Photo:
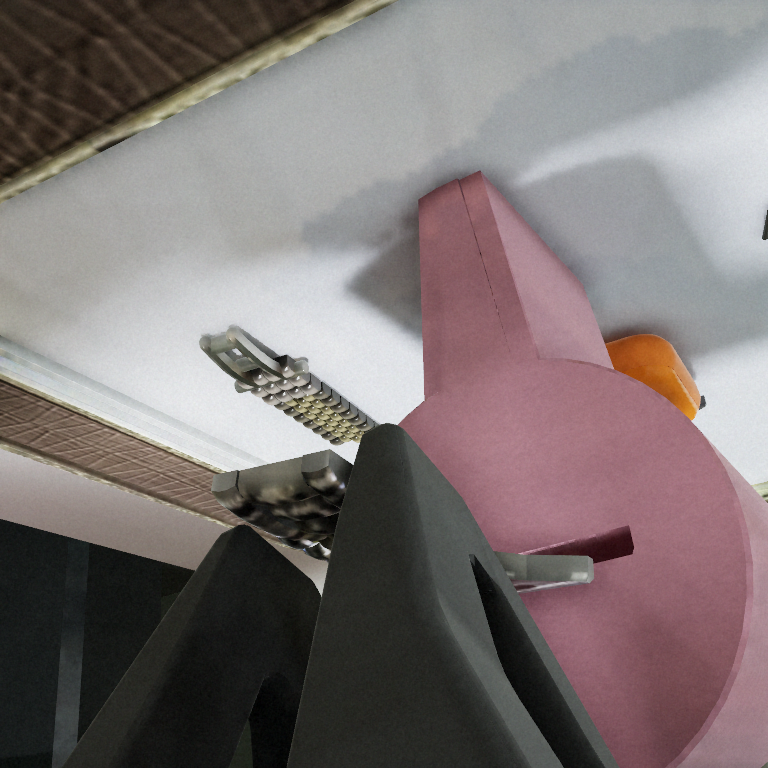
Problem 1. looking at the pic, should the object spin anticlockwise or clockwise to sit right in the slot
anticlockwise
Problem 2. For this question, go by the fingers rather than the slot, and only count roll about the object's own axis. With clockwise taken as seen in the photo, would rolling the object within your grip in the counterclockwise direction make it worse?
No
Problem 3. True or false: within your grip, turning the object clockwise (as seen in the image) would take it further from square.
True
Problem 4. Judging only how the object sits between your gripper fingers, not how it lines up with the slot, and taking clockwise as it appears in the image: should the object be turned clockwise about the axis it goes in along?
No
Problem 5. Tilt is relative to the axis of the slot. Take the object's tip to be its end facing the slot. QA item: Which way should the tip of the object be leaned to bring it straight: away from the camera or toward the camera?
The tip should be leaned 7.7° away from the camera.
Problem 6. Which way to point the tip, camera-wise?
Away from the camera.
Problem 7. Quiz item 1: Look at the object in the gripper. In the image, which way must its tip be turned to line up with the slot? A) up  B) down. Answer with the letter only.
A
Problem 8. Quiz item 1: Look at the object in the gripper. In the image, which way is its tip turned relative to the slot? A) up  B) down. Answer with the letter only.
B
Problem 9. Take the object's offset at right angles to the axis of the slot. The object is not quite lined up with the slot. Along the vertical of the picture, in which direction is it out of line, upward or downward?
Downward
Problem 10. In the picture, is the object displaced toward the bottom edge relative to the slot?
Yes
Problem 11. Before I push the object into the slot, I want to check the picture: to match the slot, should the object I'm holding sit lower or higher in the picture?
higher
